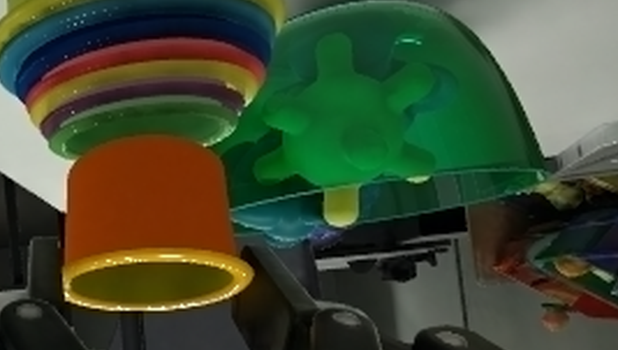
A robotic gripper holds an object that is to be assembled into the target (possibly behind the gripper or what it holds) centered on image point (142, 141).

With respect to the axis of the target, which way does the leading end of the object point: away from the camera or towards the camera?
away

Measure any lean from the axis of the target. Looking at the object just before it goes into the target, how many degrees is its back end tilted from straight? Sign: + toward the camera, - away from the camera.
+14°

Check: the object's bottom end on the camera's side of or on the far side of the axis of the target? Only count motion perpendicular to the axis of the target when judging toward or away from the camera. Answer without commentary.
camera's side
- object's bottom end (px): (144, 168)
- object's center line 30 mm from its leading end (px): (149, 273)
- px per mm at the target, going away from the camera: 0.9
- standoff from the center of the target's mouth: 10.8 mm
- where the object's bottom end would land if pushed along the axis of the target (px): (140, 129)
